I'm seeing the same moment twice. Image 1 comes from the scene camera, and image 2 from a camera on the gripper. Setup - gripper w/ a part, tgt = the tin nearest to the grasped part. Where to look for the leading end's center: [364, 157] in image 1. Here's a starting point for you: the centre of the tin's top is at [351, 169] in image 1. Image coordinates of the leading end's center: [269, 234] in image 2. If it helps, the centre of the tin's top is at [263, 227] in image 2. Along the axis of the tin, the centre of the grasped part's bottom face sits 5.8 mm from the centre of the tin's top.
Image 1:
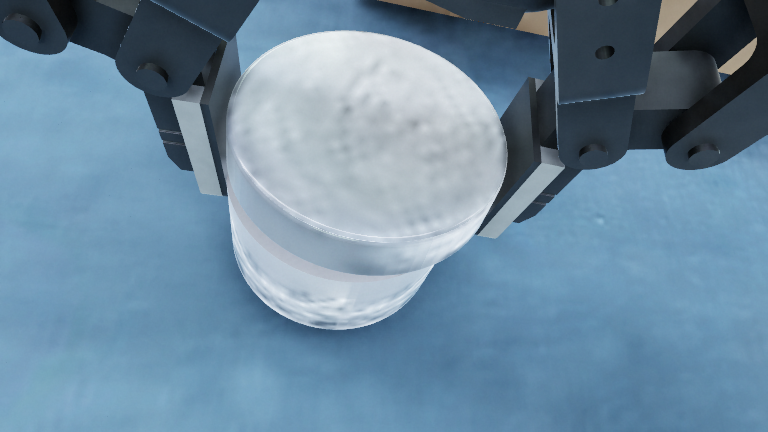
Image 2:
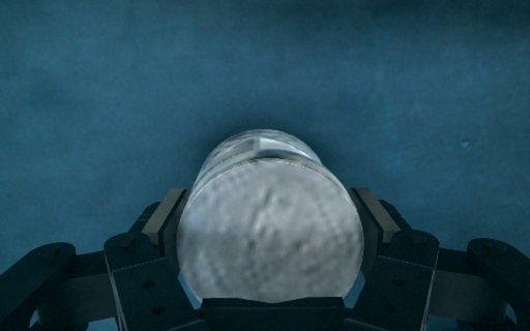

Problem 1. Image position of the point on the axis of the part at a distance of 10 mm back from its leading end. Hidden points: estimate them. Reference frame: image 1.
[371, 128]
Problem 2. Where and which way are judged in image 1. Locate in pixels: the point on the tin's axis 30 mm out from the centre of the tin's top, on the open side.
[372, 83]
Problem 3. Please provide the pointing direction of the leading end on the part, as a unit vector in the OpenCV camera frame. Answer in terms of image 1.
[-0.19, 0.55, 0.81]
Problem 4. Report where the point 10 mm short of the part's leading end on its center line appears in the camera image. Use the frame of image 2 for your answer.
[270, 246]
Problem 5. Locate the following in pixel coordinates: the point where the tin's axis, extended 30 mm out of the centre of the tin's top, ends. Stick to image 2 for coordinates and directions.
[263, 272]
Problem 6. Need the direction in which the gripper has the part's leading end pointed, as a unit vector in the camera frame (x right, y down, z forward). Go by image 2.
[0.00, -0.22, 0.98]
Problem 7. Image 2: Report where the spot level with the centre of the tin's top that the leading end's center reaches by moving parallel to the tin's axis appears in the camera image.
[269, 227]
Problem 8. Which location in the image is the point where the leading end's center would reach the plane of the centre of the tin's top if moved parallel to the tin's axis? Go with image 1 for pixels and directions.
[360, 171]
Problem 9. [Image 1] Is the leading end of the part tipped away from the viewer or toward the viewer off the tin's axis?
Toward
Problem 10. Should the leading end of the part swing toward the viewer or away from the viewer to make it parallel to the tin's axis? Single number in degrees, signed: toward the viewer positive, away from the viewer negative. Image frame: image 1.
-5
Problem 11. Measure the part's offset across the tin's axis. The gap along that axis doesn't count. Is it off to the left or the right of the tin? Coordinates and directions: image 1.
right
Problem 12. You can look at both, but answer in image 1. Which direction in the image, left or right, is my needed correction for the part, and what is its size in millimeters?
Left, 2.3 mm
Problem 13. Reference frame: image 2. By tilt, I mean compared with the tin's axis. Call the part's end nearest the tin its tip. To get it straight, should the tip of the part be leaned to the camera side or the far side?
Lean it 5° to the camera side.
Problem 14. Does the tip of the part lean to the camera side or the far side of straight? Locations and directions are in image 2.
It leans to the far side, by 5°.
